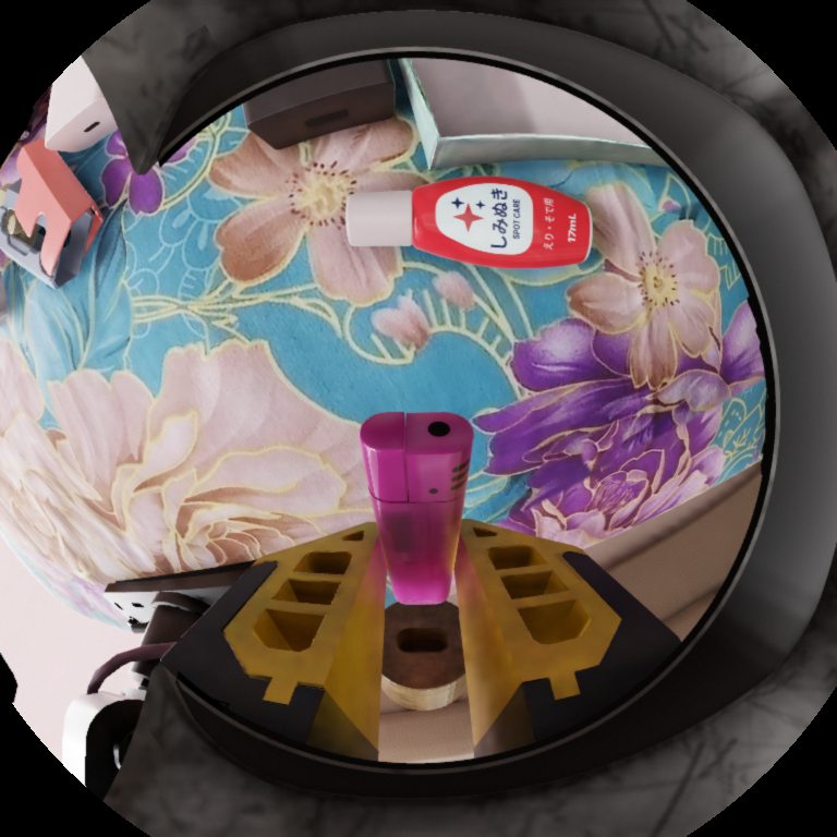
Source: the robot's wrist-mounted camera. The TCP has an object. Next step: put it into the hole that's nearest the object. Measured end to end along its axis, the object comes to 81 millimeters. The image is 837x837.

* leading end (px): (421, 592)
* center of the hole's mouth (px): (422, 639)
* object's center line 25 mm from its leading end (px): (420, 564)
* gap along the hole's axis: 21 mm
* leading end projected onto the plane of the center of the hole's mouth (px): (422, 618)

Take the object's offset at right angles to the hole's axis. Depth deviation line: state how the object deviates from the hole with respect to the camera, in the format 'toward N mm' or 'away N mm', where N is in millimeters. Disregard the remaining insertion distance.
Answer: away 10 mm

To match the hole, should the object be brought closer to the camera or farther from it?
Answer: Closer

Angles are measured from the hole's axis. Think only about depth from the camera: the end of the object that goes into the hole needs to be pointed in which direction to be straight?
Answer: Toward the camera

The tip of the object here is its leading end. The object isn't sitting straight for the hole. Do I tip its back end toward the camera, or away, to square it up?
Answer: Away
